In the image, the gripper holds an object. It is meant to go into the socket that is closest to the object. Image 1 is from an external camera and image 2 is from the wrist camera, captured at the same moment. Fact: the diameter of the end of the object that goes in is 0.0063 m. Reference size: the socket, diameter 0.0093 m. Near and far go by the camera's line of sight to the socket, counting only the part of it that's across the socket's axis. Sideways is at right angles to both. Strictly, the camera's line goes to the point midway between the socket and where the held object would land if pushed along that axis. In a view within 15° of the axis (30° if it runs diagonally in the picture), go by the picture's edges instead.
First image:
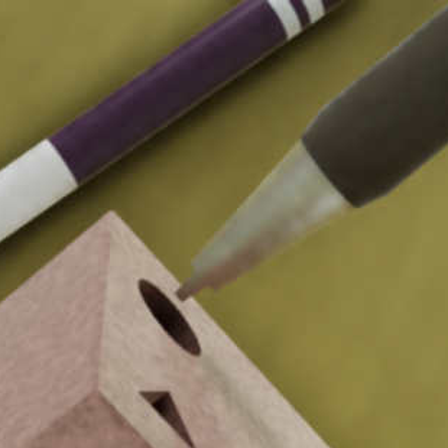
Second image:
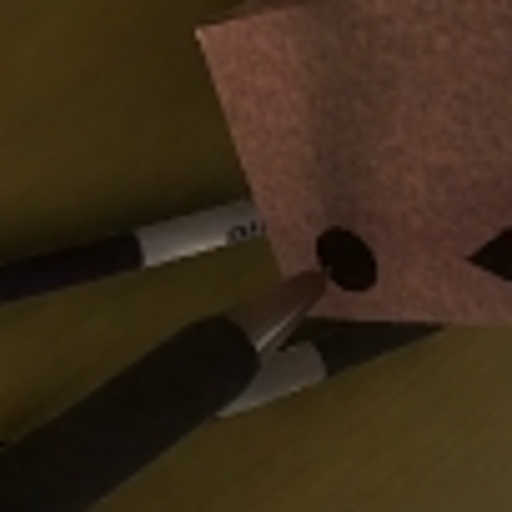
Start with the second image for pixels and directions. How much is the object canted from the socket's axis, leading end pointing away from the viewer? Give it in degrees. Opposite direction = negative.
-1
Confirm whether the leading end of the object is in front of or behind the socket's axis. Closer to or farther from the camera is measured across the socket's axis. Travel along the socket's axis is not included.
Behind
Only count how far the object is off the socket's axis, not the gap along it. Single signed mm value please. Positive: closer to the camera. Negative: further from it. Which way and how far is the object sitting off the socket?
-2
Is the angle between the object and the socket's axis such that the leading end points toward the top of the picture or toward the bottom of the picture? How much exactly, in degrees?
0°
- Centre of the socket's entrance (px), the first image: [169, 317]
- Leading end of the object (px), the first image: [178, 297]
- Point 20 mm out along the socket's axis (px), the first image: [333, 185]
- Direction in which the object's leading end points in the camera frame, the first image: [-0.73, 0.58, 0.37]
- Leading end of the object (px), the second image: [329, 269]
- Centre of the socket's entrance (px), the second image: [346, 260]
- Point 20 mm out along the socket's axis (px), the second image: [241, 343]
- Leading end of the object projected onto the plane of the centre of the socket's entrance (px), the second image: [336, 264]
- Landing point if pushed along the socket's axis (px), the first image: [166, 307]
